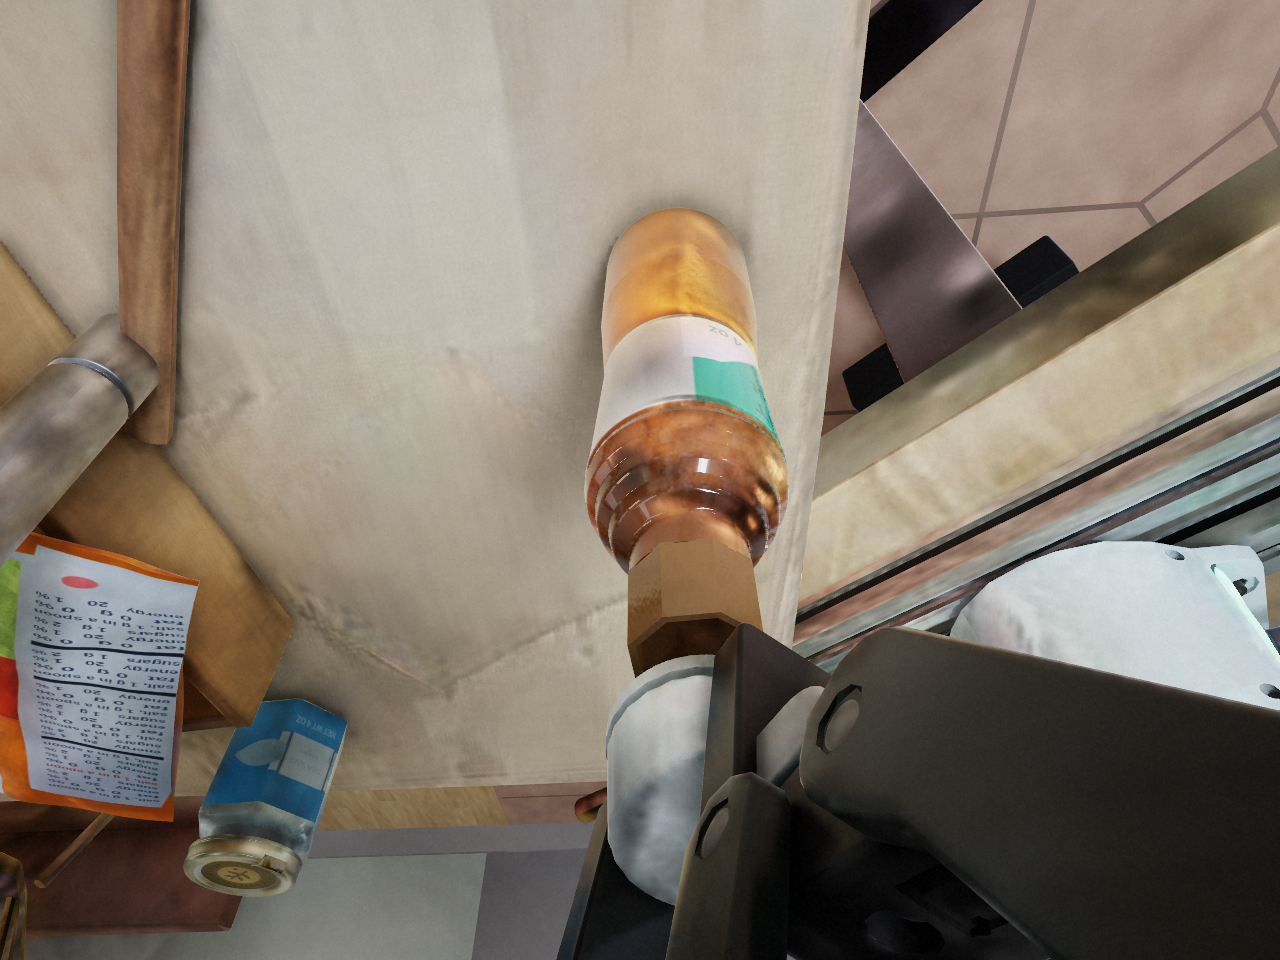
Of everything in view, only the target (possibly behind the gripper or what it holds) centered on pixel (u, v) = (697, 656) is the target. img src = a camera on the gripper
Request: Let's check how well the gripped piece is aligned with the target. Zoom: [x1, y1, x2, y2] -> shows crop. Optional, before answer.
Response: [520, 540, 790, 810]
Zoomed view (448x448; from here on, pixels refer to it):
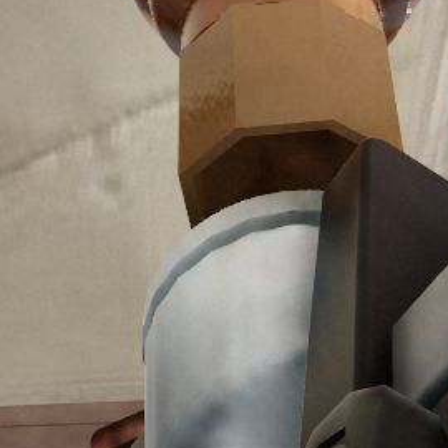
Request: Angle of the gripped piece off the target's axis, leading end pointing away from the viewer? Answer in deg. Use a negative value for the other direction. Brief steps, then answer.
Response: If it were straight, the gripped piece would be seen about 60° from end-on
It's seen about 40° from end-on
Its rear end leans 60 - 40 = 20° toward the viewer, so its leading end points away from the viewer
Answer: 20
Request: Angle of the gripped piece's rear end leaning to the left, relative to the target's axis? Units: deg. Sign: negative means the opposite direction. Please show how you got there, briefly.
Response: Leading end at (301, 322)
10 mm back along its center line: (311, 401)
If it were straight, that would be at (309, 427)
The difference has a component of 3.8 px to the right
At about 11.6 px/mm, that's 3.8 / 11.6 = 0.3 mm
Its rear end leans asin(0.3 / 10) = 2° that way, so its leading end points to the left
Answer: -2
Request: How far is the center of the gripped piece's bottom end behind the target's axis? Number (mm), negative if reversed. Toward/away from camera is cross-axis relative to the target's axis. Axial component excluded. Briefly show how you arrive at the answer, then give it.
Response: Leading end at (301, 322), target at (293, 193)
Gap along the axis ≈ 14.4 mm
Pushed straight on, it lands at (292, 193)
Its miss has a component of 0.3 px toward the viewer
Scale that way ≈ 5.86 px/mm
Offset = 0.3 / 5.86 = 0.1 mm
Answer: -0.1
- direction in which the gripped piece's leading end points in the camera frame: [0.00, -0.36, 0.93]
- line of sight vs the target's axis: 55 deg
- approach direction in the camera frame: [0.00, -0.66, 0.75]
